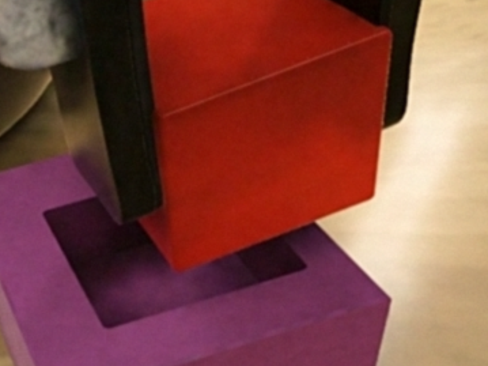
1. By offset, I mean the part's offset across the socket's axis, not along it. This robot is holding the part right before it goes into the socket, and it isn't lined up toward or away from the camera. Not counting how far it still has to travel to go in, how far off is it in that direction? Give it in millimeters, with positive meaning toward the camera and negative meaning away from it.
-5.3 mm

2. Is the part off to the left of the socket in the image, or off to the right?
It's off to the right.

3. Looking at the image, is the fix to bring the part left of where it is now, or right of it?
The fix is to bring it left.

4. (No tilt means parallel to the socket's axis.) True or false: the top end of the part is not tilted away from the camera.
True

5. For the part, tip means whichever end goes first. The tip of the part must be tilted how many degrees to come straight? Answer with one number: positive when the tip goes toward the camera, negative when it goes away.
+2°

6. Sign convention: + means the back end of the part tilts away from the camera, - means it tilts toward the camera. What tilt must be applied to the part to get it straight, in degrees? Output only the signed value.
+2

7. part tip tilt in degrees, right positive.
4
